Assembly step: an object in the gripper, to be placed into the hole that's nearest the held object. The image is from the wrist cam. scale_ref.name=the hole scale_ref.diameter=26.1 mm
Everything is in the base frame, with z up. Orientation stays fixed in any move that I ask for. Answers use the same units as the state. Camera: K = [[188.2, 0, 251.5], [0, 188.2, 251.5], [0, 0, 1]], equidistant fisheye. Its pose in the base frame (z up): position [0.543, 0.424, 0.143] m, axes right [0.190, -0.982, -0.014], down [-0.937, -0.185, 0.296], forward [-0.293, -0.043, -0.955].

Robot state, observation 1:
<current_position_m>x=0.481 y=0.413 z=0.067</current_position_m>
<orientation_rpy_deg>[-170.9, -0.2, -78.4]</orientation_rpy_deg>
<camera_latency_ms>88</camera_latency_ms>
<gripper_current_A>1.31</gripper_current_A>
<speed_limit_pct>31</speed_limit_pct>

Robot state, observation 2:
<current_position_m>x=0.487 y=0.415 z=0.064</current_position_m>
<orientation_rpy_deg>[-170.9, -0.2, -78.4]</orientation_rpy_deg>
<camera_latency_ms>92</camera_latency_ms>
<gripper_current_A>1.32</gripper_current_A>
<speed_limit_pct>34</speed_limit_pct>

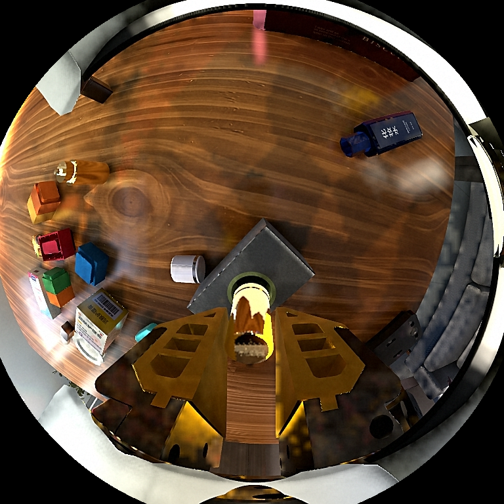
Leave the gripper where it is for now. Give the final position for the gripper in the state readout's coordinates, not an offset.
x=0.487 y=0.415 z=0.064

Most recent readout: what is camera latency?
92 ms

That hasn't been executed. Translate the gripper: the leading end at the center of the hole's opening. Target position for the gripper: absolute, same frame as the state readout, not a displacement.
x=0.485 y=0.415 z=0.055
